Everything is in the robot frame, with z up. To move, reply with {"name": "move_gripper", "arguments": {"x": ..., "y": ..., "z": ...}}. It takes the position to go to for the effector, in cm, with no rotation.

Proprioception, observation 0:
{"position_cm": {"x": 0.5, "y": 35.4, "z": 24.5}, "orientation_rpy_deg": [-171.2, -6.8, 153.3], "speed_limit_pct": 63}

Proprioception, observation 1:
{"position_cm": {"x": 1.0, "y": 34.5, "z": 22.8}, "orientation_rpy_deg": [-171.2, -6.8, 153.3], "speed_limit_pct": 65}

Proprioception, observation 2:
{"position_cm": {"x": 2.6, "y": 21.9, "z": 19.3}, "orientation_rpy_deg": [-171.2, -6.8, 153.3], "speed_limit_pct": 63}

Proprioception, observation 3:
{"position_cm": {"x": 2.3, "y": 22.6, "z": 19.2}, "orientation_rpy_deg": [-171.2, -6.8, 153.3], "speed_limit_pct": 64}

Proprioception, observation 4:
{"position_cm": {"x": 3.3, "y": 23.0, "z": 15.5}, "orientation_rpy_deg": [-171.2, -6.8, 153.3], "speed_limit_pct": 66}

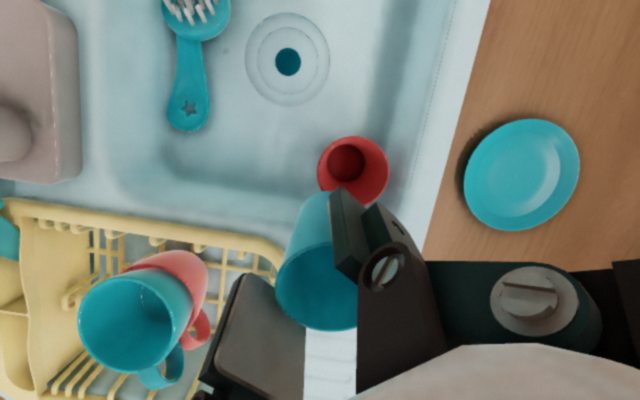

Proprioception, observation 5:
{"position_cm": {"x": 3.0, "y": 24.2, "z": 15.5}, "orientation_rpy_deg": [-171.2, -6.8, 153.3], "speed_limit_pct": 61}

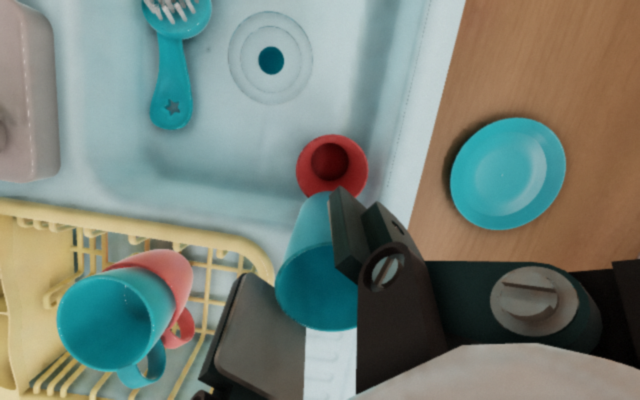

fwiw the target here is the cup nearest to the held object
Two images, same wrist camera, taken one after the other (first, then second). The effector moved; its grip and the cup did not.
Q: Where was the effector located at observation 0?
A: {"x": 0.5, "y": 35.4, "z": 24.5}
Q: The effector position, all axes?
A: {"x": 3.0, "y": 24.2, "z": 15.5}
